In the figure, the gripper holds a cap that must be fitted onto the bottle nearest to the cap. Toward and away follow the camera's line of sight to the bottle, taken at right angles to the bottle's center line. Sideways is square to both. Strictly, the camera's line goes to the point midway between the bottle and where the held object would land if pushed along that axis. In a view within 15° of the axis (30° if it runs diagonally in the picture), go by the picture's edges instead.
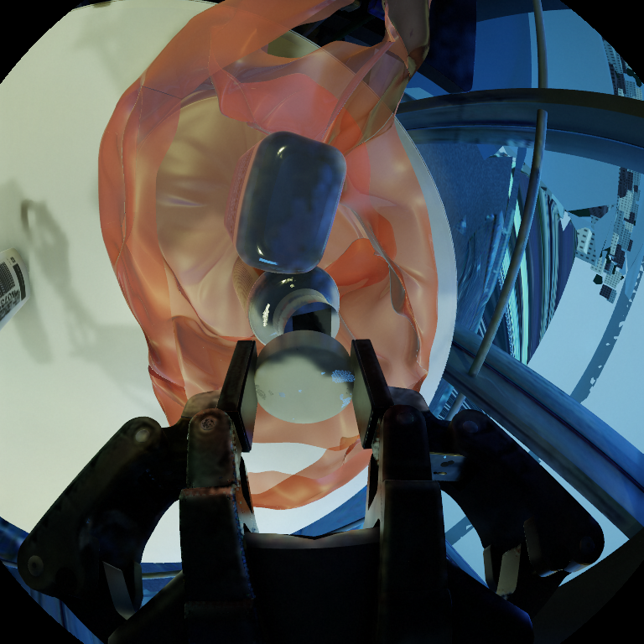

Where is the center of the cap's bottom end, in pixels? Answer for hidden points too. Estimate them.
x=303, y=372
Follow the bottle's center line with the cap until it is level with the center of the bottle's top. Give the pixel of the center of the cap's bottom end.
x=281, y=336
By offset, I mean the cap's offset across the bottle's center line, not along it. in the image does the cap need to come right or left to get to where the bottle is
right
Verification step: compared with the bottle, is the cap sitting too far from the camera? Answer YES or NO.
NO
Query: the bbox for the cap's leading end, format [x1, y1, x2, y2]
[255, 330, 351, 405]
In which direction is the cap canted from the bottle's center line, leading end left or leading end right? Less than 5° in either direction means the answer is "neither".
Right
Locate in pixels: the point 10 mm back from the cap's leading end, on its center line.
x=304, y=388
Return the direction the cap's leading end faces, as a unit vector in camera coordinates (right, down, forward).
[-0.08, -0.47, 0.88]
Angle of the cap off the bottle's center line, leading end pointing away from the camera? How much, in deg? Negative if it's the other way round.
12
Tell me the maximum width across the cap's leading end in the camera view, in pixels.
96 px
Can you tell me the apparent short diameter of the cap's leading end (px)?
75 px
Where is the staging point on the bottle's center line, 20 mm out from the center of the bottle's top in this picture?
x=330, y=351
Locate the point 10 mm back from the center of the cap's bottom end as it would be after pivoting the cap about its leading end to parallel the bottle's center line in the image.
x=313, y=387
